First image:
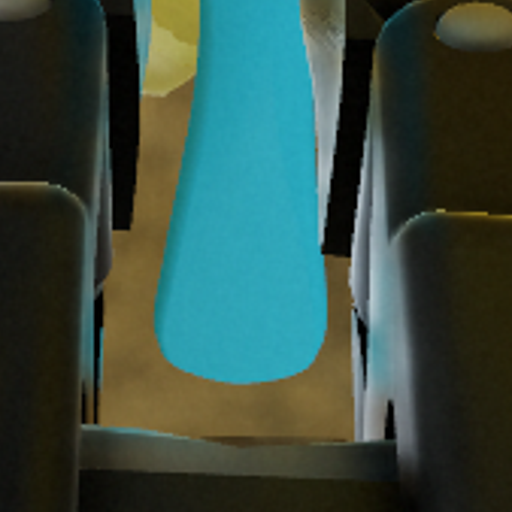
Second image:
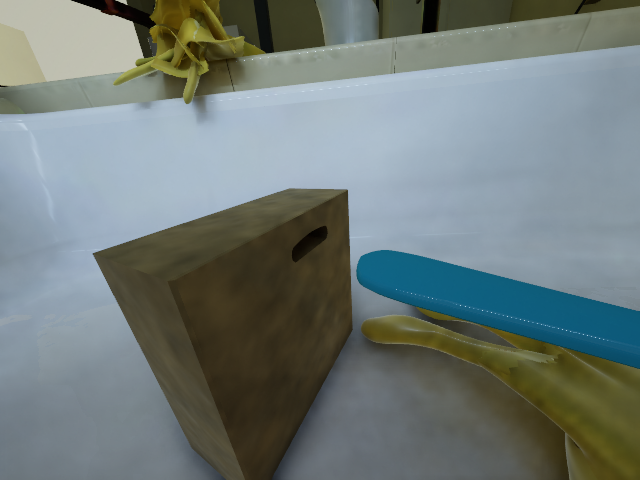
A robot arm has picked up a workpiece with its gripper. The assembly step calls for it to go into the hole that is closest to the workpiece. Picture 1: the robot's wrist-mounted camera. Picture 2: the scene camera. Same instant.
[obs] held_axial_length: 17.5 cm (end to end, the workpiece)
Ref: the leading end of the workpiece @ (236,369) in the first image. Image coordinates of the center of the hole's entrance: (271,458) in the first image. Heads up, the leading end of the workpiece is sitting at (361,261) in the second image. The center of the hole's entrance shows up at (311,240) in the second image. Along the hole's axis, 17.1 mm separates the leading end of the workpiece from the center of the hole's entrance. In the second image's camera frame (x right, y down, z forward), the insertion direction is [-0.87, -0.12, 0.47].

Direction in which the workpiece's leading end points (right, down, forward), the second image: [-0.79, -0.17, 0.58]

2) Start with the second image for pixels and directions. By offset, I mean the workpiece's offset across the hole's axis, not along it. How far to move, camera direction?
6.3 mm toward the camera.

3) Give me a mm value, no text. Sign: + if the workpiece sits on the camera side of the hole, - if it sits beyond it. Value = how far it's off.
-6.3
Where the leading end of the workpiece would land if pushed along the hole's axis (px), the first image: (249,413)
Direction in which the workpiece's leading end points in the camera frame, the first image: [0.04, 0.59, 0.81]

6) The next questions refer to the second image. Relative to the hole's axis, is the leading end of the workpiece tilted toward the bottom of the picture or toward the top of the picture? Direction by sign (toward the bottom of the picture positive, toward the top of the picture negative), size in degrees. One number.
-4

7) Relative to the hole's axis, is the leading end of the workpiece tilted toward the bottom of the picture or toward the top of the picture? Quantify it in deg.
4° up
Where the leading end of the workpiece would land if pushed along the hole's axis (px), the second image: (318,254)
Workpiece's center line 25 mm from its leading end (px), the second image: (440,282)

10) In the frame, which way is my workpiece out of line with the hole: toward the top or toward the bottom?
bottom

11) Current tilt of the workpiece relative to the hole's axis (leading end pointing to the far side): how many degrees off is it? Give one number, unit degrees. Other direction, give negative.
7

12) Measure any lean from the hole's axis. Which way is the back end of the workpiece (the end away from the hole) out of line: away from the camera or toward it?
Toward it
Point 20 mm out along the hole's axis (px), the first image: (256,408)
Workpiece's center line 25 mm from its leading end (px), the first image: (240,295)
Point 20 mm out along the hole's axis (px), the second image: (365,248)

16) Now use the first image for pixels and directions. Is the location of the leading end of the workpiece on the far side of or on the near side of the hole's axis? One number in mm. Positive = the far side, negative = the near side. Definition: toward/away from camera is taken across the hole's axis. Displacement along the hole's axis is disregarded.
7.7

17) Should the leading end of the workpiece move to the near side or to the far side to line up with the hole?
Near side

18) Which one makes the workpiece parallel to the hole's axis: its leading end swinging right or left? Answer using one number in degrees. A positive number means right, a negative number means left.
8

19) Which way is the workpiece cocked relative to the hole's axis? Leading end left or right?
Left
